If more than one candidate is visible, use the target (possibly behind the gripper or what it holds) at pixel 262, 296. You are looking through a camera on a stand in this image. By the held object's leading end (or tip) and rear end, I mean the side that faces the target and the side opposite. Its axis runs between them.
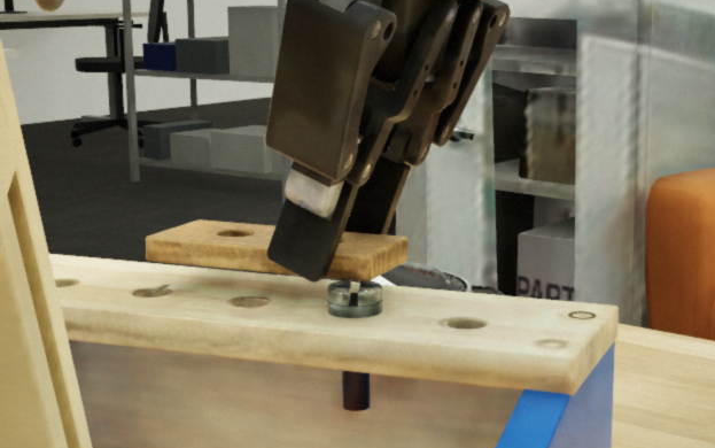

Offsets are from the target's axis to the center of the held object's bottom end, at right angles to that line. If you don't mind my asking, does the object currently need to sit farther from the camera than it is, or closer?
closer
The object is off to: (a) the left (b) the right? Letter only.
b
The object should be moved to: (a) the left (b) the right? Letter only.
a
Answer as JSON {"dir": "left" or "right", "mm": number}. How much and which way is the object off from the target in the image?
{"dir": "right", "mm": 6}
